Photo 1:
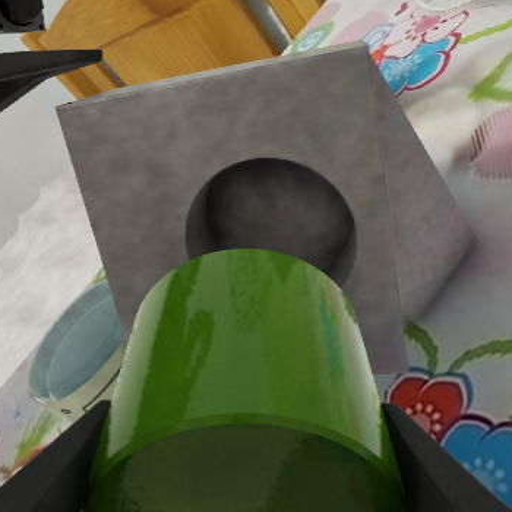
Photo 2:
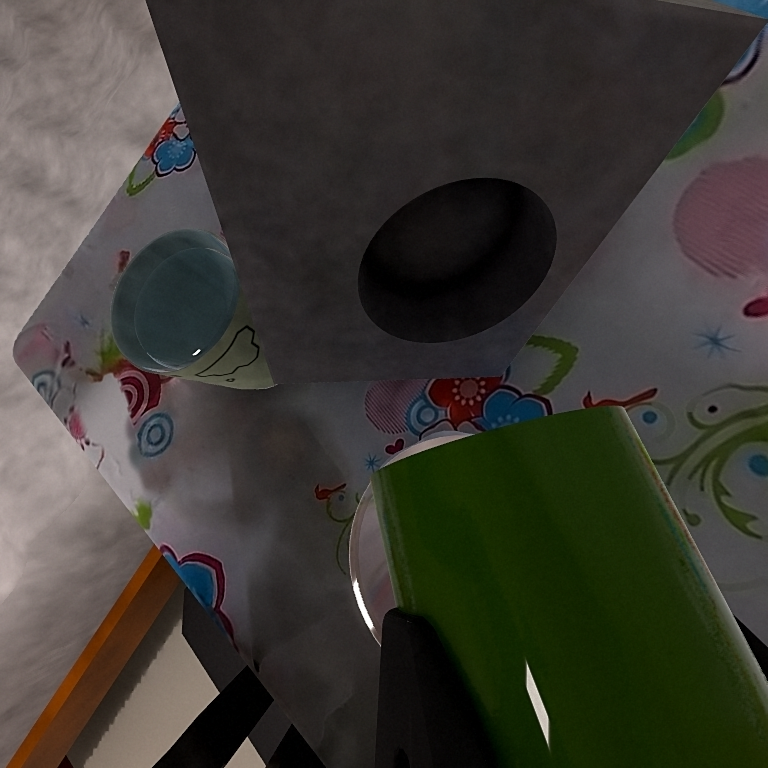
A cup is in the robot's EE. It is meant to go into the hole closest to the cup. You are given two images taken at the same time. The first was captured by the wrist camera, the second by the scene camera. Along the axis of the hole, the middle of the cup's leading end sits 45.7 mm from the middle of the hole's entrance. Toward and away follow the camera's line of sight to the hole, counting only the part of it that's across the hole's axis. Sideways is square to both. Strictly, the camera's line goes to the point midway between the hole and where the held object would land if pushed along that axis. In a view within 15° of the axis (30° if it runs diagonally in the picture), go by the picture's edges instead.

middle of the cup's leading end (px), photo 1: (246, 346)
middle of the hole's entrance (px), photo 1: (269, 242)
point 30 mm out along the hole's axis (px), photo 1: (254, 287)
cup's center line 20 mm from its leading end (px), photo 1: (245, 413)
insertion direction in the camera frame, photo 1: [0.16, -0.34, 0.93]
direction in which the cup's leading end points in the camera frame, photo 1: [0.00, -0.45, 0.89]
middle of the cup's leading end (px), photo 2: (486, 451)
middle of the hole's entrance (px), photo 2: (454, 281)
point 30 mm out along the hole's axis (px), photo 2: (484, 372)
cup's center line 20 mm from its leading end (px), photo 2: (521, 552)
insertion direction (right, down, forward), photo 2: [-0.11, -0.85, 0.52]
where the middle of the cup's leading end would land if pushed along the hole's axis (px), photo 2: (443, 301)
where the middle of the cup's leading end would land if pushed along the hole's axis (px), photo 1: (270, 264)
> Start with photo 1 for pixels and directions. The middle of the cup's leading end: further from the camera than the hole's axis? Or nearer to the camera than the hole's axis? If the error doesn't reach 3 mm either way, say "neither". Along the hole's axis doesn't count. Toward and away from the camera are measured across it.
further
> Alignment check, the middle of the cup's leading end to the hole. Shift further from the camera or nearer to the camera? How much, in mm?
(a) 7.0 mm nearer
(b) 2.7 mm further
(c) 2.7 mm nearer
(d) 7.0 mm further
a
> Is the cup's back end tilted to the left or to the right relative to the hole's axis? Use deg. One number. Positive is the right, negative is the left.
10
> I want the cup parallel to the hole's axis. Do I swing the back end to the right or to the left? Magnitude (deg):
10° left
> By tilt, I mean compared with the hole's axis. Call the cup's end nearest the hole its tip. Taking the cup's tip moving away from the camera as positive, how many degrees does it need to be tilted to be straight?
4°
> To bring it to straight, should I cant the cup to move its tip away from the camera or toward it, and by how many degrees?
Tip away from the camera, 4°
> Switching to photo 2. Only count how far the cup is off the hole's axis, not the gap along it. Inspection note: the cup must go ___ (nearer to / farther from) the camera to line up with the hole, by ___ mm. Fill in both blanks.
Nearer to, 5.9 mm
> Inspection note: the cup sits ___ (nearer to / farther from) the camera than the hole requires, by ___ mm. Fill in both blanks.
Farther from, 5.9 mm
